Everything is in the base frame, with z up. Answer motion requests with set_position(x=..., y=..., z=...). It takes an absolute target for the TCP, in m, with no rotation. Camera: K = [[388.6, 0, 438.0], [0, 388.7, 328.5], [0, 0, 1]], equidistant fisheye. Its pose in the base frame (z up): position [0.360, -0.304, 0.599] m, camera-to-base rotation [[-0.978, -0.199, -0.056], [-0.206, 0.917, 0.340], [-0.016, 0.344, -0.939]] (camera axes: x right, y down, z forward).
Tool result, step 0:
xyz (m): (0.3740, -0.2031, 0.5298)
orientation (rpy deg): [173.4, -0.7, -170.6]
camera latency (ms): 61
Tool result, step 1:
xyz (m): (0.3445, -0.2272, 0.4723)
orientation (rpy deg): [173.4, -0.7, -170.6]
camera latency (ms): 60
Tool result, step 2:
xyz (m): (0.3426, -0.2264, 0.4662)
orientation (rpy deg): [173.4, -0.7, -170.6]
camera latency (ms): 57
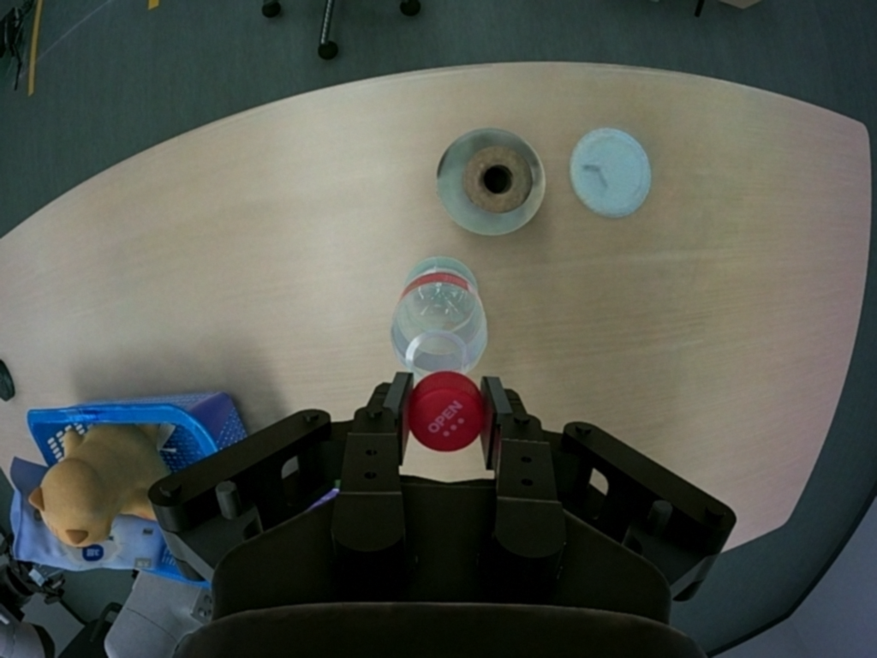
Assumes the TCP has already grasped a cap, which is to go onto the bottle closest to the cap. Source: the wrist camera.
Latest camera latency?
57 ms
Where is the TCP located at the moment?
(0.3426, -0.2264, 0.4662)
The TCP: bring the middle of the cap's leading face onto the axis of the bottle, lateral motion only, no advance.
set_position(x=0.3468, y=-0.2261, z=0.4662)
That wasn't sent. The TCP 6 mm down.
set_position(x=0.3426, y=-0.2264, z=0.4602)
